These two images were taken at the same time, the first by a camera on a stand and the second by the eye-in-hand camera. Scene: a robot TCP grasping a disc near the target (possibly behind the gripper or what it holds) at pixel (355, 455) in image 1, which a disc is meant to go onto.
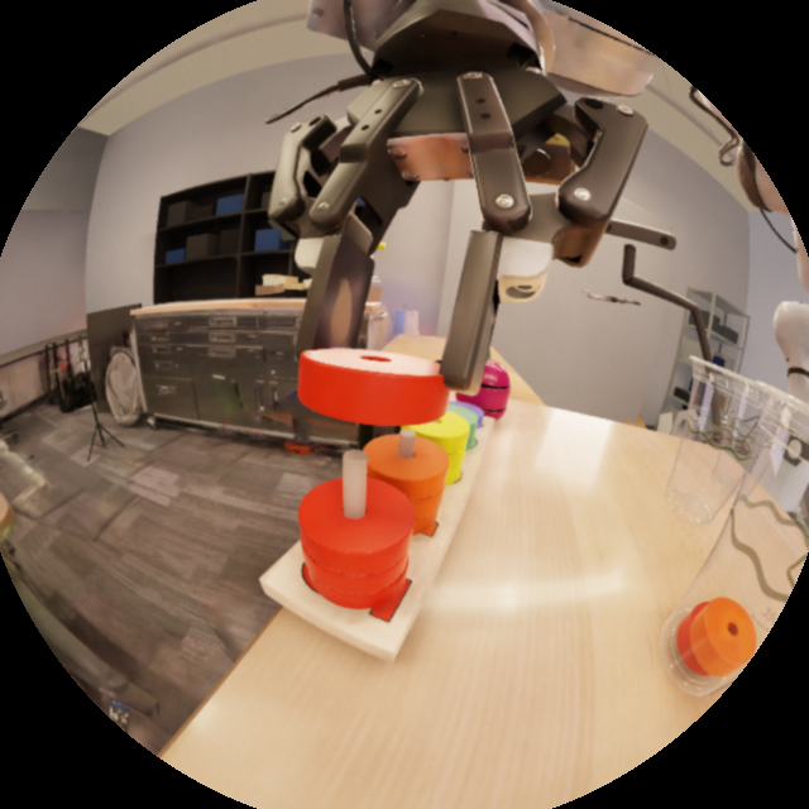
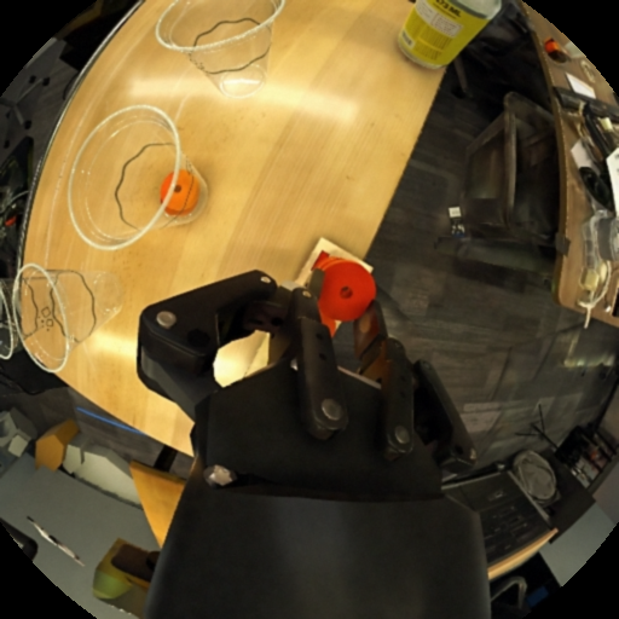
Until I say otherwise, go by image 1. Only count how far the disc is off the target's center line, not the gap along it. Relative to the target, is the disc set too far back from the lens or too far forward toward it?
Too far forward toward the lens, 1.5 mm.

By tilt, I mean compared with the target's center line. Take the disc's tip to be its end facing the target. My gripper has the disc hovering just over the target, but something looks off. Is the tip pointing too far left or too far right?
Too far left.

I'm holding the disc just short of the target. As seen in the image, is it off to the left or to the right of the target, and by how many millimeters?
To the right, 3.8 mm

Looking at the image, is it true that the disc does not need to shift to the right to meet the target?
Yes

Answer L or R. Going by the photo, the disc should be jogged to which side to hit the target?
L

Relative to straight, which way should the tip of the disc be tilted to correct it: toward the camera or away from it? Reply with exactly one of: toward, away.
away
